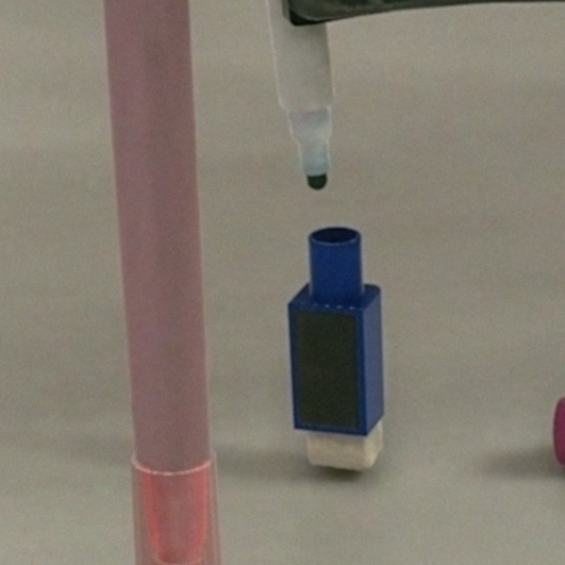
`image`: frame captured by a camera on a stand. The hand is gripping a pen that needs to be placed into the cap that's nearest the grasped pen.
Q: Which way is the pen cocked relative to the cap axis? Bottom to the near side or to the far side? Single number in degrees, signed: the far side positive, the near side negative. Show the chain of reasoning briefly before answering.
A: If it were straight, the pen would be seen about 70° from end-on
It's seen about 68° from end-on
Its tail end leans 70 - 68 = 2° to the near side, so its bottom points to the far side
=> 2
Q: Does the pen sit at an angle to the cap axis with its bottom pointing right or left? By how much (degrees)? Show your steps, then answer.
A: Bottom at (318, 189)
20 mm back along its center line: (304, 77)
If it were straight, that would be at (313, 75)
The difference has a component of 9.3 px left
At about 6.12 px/mm, that's 9.3 / 6.12 = 1.5 mm
Its tail end leans asin(1.5 / 20) = 4° that way, so its bottom points right
=> Right, 4°
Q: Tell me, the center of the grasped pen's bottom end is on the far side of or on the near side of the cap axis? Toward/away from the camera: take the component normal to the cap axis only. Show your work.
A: Bottom at (318, 189), cap at (334, 235)
Gap along the axis ≈ 7.5 mm
Pushed straight in, it lands at (320, 232)
Its miss has a component of 3.4 px to the far side
Scale that way ≈ 2.16 px/mm
Offset = 3.4 / 2.16 = 1.6 mm
=> Far side
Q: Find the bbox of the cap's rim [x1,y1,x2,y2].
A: [312, 227, 356, 243]
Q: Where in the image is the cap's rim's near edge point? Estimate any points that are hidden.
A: (334, 243)
